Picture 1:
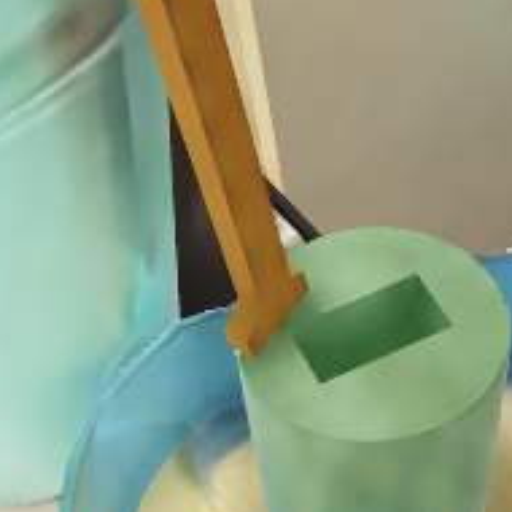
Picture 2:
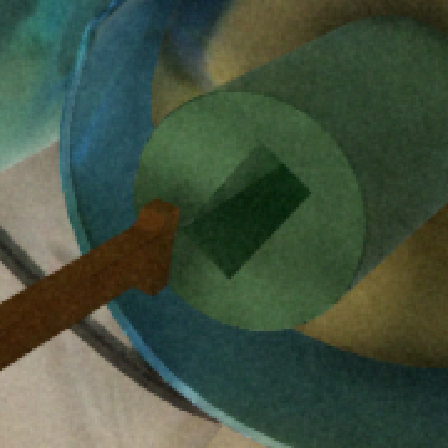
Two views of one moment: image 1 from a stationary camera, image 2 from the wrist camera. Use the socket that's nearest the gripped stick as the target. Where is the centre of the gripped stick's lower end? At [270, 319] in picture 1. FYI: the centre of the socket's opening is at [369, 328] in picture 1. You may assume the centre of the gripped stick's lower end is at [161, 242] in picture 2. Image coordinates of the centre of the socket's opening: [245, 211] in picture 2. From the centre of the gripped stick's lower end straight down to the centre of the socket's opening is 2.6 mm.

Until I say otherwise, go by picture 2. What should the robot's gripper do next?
Swing the gripped stick's tail end 4.8 deg right and 3.1 deg up in the image, pivoting on its leading end. Roll it 29.0 deg clockwise, as seen from its tail end. Move the gripped stick 8.9 mm right and 4.3 mm up in the image. Then push it straight in.
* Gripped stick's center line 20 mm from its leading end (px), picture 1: [229, 190]
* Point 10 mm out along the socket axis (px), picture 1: [367, 266]
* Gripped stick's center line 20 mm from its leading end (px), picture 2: [70, 298]
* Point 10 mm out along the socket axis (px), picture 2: [211, 233]
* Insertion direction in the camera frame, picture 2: [0.51, -0.12, 0.85]
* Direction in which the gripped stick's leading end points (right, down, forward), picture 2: [0.58, -0.17, 0.80]
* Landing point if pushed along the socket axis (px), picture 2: [170, 236]
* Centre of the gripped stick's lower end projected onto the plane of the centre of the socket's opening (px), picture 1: [272, 333]

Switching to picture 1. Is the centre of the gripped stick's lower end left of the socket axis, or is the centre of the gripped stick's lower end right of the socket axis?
Left
